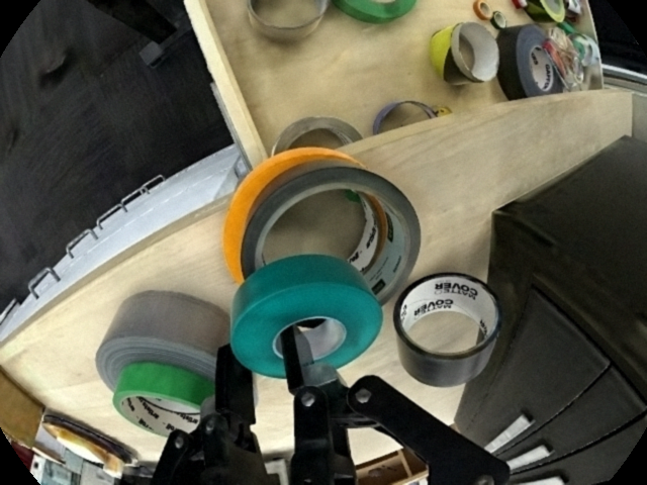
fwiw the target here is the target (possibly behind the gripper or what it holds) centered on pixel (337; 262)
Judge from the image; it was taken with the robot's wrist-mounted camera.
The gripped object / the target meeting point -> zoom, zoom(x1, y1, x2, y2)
zoom(170, 70, 540, 440)
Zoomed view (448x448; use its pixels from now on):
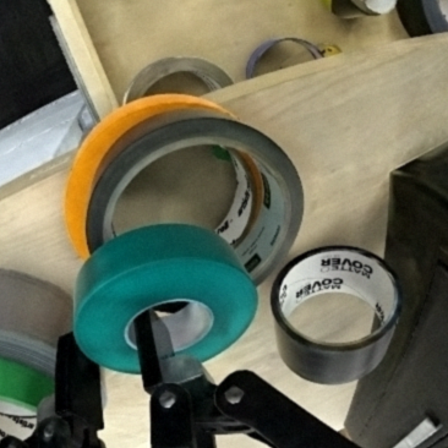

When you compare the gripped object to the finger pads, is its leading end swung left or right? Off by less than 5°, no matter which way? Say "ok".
ok

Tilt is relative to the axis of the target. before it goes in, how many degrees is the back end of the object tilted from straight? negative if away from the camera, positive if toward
-4°

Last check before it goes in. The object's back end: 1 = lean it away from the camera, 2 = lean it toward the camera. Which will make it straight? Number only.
2

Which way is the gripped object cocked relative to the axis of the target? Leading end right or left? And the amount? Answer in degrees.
left, 1°

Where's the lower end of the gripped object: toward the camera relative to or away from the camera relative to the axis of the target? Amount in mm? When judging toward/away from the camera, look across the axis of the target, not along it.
away, 18.0 mm

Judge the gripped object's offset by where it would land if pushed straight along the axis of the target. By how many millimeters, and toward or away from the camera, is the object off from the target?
18.0 mm away from the camera.

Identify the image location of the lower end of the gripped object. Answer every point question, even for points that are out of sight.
(160, 293)

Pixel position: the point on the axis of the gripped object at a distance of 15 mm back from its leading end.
(167, 320)

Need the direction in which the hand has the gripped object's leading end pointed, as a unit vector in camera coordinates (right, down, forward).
[-0.25, -0.52, 0.82]

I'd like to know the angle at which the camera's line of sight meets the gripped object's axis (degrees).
48°

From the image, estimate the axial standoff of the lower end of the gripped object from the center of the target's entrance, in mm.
7.0 mm

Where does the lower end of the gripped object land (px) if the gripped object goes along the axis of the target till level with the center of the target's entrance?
(157, 282)

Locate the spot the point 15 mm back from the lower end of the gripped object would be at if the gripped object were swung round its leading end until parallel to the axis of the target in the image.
(166, 318)
